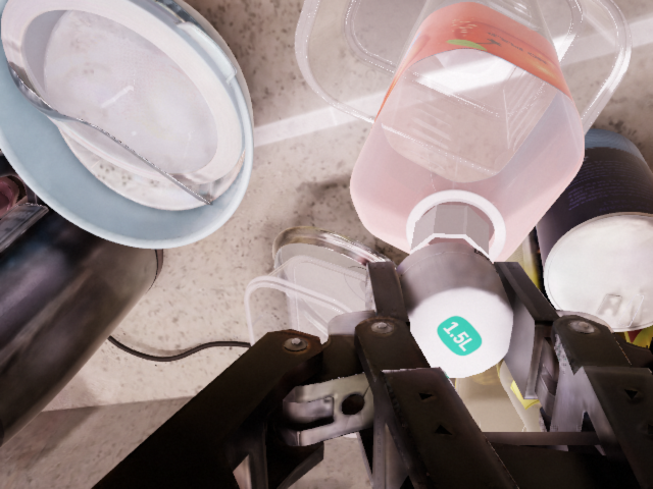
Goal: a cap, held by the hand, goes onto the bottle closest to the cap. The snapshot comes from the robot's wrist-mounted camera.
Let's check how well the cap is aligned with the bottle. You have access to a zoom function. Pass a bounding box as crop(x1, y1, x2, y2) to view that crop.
crop(320, 150, 550, 380)
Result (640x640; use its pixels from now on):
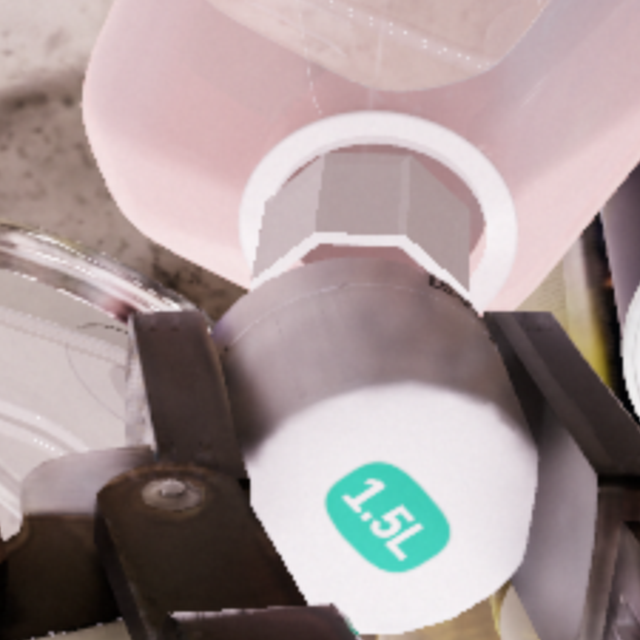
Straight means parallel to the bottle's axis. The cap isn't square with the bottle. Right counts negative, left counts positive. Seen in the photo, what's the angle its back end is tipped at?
-13°
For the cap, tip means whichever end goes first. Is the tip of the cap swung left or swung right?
It's swung left.
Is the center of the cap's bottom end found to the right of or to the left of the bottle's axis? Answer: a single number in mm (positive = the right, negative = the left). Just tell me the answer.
-0.7
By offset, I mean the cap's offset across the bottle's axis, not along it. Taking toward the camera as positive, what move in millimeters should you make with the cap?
-2.6 mm
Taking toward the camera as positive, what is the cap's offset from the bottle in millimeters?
2.6 mm
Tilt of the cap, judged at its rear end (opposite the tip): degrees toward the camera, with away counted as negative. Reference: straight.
5°
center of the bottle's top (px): [357, 323]
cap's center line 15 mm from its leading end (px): [372, 471]
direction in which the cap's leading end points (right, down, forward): [0.00, -0.47, 0.88]
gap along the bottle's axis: 15.5 mm
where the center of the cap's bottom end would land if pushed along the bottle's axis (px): [352, 304]
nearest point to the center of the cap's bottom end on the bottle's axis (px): [349, 407]
